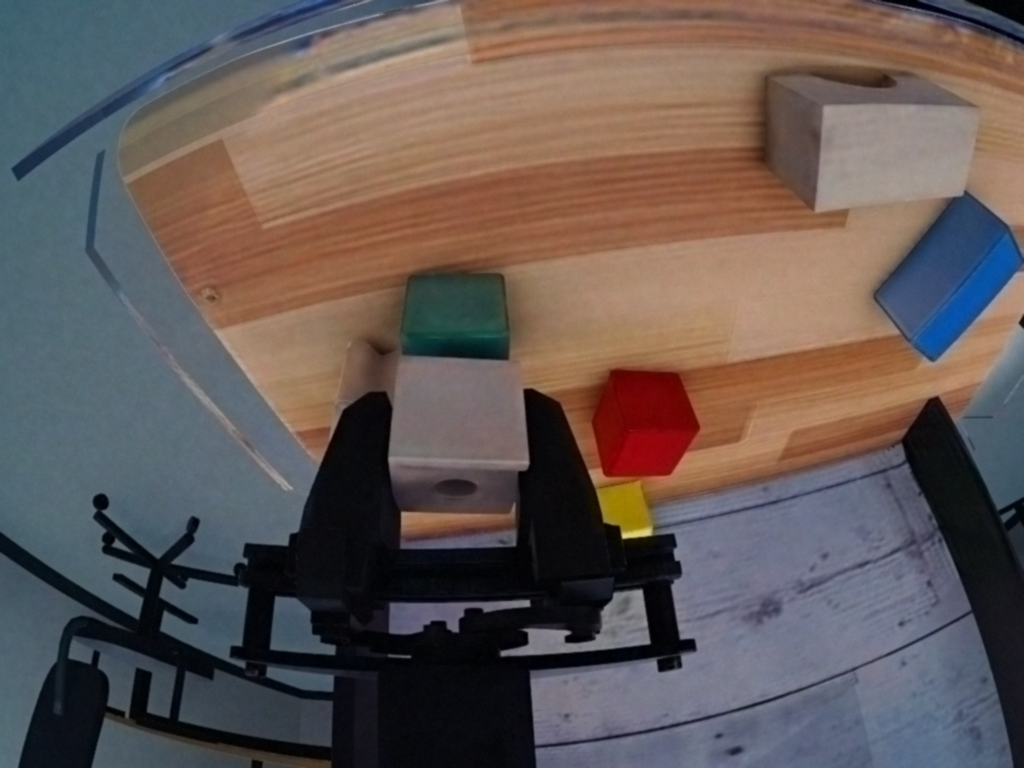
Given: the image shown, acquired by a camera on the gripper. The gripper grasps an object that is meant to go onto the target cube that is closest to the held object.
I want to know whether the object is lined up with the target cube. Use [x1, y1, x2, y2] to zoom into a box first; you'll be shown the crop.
[340, 230, 640, 530]
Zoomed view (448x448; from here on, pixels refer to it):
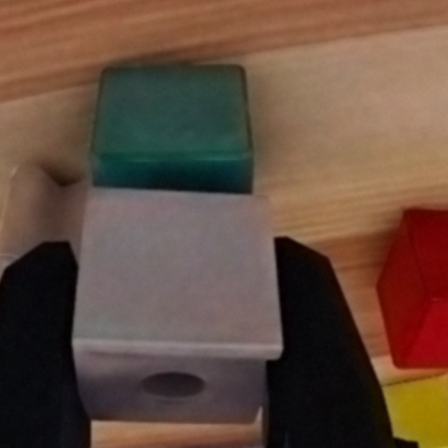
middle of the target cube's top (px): [173, 216]
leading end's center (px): [174, 241]
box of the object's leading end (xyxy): [86, 183, 271, 288]
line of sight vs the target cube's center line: 46°
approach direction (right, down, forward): [-0.07, -0.73, 0.68]
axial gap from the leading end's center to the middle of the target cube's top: 7.1 mm
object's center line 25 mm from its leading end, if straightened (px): [174, 359]
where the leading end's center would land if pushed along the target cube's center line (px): [174, 212]

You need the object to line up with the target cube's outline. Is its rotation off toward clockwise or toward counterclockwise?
It's off toward clockwise.

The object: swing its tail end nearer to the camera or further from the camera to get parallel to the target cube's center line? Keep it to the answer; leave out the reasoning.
nearer

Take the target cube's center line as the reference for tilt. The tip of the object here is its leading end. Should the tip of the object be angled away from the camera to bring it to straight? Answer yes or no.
yes

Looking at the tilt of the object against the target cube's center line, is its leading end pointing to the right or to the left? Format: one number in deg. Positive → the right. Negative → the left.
0

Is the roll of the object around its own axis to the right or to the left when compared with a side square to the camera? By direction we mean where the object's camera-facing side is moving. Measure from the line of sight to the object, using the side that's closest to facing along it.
right

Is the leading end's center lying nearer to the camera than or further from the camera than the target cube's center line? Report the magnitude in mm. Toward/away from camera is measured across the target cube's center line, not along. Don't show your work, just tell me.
nearer, 0.8 mm

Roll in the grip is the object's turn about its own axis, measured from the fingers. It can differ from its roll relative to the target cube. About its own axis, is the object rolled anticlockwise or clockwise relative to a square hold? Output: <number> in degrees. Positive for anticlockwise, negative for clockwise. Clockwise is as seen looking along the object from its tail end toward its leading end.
-7

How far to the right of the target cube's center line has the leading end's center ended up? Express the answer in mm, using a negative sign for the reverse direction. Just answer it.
0.1
